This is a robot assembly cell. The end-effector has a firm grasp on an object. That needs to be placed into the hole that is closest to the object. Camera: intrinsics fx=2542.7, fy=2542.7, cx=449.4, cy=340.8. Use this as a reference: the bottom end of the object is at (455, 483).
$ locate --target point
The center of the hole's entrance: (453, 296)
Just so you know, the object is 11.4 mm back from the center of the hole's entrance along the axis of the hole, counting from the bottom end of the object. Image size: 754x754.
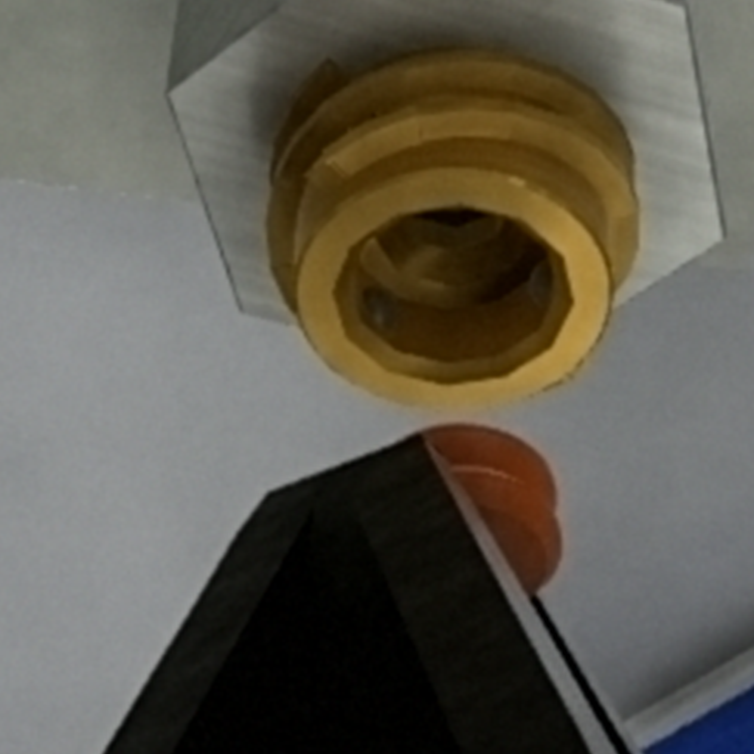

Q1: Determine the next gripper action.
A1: Tilt the object's tail end 3 degrees left, pivoting on its leading end. Shift the object 5.0 mm closer to the camera. Then slide it straight in.
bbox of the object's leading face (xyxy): [355, 409, 554, 553]
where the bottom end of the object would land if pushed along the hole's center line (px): (454, 355)
